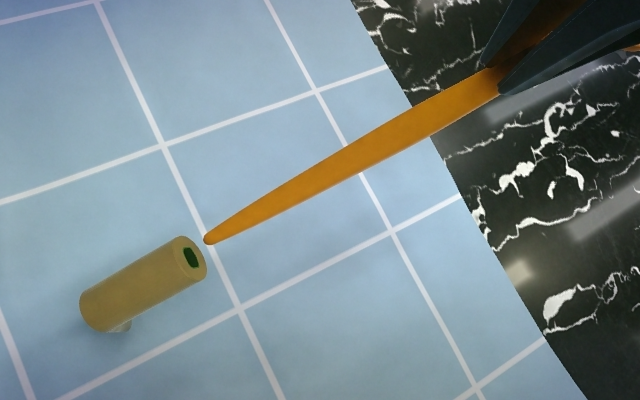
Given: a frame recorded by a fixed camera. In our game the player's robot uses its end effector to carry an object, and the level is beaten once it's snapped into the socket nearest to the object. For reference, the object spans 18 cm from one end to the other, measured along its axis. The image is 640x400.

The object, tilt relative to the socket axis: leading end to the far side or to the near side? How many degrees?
near side, 1°
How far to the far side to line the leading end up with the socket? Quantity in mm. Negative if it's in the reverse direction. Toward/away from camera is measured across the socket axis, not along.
-2.6
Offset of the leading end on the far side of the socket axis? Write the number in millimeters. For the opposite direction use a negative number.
2.6
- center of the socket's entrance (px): (191,257)
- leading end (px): (204,242)
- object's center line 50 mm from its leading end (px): (339,167)
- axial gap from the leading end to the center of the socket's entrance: 5.3 mm
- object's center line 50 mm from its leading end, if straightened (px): (338,165)
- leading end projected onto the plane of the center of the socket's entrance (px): (191,249)
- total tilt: 1°
